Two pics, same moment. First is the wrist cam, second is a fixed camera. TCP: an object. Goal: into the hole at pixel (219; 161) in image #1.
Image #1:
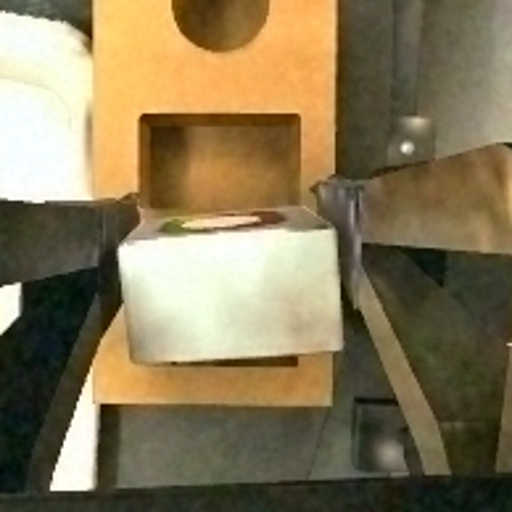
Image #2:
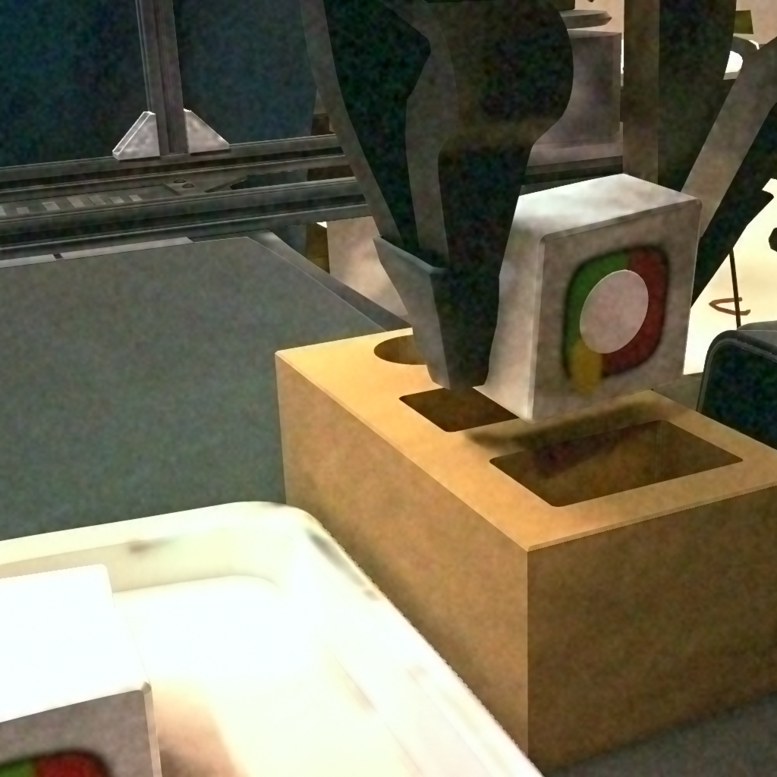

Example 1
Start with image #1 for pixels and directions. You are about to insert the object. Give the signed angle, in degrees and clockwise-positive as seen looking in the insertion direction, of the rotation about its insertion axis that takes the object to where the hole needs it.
+5°
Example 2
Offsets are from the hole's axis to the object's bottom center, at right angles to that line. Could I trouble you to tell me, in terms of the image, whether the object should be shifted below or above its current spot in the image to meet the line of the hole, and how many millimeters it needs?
Above, 22.7 mm
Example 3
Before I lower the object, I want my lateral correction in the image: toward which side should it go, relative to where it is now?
The left.
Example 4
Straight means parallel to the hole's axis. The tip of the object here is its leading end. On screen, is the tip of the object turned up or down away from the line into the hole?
up
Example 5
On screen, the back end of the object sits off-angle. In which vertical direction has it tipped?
Down
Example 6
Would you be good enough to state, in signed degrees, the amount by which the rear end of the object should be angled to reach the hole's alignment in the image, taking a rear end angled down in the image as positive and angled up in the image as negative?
-6°
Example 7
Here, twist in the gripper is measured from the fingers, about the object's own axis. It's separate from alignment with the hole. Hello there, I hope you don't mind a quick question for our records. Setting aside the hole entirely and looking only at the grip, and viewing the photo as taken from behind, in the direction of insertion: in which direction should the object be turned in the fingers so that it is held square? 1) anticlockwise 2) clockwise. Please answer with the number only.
2
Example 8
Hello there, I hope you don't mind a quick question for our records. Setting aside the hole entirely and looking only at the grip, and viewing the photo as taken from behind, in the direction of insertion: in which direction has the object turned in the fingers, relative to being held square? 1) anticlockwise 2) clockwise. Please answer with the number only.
1
